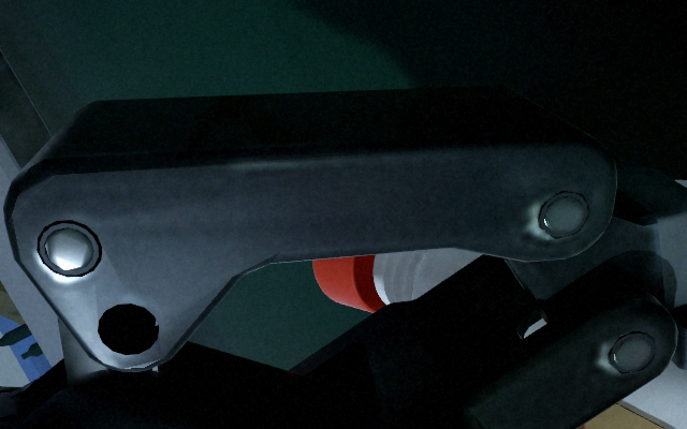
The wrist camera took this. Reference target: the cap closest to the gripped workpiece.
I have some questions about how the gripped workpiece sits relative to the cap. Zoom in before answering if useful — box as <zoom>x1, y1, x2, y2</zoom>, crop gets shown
<zoom>280, 170, 480, 370</zoom>
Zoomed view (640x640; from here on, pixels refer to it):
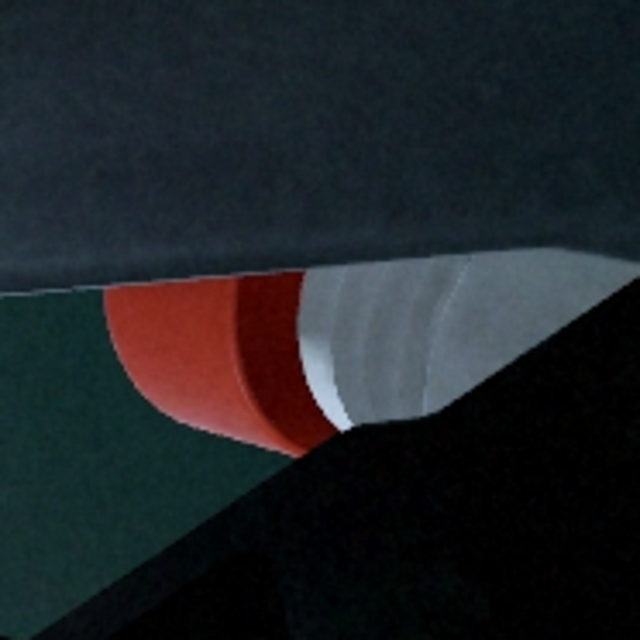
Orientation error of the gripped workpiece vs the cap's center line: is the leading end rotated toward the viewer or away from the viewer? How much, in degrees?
4° away
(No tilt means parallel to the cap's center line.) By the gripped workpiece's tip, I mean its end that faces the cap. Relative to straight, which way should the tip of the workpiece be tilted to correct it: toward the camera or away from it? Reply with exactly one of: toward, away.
toward
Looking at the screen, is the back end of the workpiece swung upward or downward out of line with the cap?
downward
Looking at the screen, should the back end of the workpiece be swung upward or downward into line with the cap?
upward
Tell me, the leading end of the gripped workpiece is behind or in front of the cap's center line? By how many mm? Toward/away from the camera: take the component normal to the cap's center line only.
9.3 mm in front
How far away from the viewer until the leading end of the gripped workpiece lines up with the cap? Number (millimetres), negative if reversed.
9.3
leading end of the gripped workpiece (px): (410, 291)
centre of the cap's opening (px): (356, 296)
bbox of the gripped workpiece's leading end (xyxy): [287, 144, 525, 437]
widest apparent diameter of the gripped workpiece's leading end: 304 px
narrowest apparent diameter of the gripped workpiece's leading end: 223 px
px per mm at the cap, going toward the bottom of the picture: 11.7
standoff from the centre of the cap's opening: 15.3 mm
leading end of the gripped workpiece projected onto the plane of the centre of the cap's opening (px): (280, 267)
